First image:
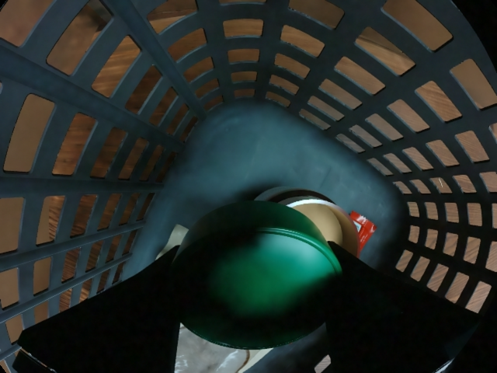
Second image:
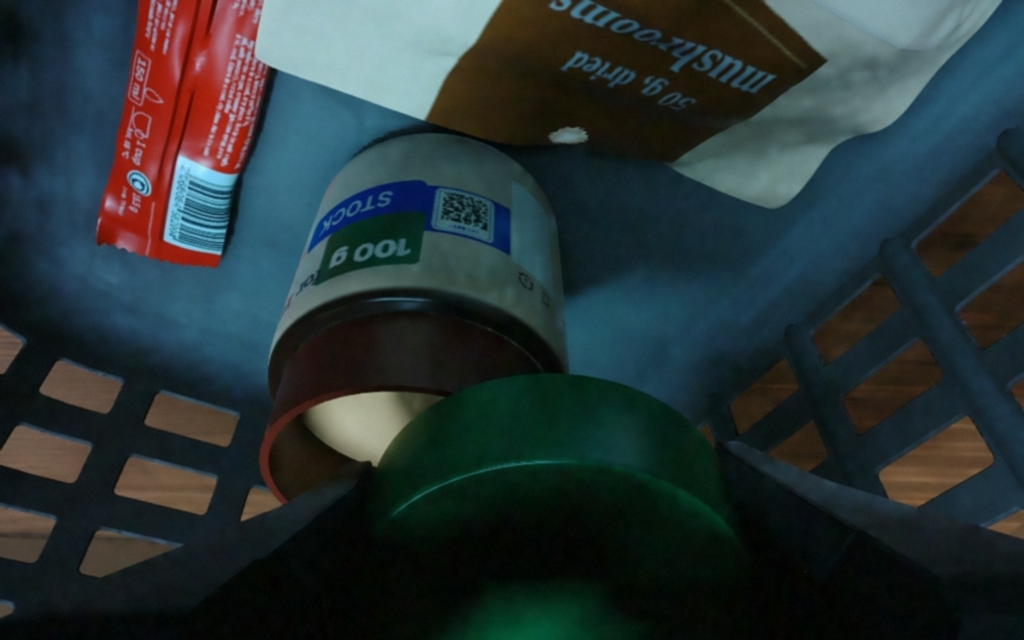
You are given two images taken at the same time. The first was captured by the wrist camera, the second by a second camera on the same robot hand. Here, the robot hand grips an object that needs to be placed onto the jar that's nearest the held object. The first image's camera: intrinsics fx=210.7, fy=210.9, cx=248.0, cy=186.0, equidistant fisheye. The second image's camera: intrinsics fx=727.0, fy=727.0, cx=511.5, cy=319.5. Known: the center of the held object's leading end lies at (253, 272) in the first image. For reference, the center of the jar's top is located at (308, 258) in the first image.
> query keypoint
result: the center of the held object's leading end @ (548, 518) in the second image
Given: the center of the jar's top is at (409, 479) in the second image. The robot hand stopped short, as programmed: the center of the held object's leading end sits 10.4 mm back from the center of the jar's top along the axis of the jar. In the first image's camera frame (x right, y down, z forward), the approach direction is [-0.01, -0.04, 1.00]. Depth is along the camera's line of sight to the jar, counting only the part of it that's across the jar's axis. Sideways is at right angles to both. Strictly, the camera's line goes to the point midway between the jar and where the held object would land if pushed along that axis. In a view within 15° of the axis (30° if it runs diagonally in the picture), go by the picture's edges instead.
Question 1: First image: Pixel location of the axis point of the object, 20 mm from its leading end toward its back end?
(255, 305)
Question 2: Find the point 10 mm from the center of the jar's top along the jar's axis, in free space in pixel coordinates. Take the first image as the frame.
(315, 265)
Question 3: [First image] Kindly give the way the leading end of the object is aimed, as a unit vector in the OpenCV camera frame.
[-0.01, -0.27, 0.96]
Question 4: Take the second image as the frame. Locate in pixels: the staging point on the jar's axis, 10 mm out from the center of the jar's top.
(403, 524)
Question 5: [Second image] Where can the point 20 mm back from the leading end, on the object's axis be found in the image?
(550, 609)
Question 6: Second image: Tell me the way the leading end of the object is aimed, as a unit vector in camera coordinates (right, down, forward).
[0.02, -0.52, 0.86]
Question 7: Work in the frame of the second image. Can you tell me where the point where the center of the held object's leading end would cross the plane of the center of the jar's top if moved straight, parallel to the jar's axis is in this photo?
(546, 471)
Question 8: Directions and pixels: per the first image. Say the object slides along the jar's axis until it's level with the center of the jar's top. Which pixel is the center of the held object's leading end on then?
(253, 263)
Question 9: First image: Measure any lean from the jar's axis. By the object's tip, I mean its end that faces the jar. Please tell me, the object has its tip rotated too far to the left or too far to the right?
Too far to the right.
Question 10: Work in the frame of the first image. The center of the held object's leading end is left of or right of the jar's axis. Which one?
left
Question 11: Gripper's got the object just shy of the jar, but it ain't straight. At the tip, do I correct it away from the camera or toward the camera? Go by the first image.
Away
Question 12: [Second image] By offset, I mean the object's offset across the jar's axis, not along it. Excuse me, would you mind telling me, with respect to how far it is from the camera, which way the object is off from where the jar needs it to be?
Too near the camera
